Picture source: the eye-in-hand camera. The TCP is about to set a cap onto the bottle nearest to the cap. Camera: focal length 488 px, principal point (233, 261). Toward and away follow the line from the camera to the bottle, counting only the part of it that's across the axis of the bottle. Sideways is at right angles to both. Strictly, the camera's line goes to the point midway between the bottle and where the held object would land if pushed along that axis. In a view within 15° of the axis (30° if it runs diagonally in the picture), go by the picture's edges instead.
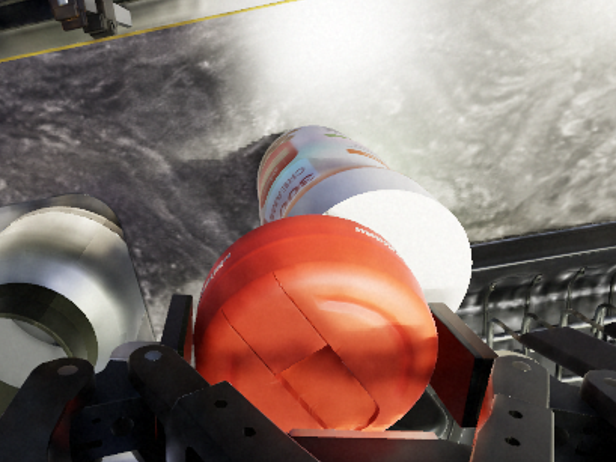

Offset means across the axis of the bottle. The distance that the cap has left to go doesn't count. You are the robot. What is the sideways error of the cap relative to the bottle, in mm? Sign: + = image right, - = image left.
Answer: -27.6 mm

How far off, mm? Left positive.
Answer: 27.6 mm

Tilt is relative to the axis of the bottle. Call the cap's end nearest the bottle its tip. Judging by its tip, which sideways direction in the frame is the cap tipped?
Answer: Right

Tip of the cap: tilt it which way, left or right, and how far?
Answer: 3.5° to the left

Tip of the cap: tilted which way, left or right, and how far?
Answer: 3.5° to the right

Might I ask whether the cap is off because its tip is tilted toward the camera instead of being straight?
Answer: Yes

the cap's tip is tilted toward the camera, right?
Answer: yes
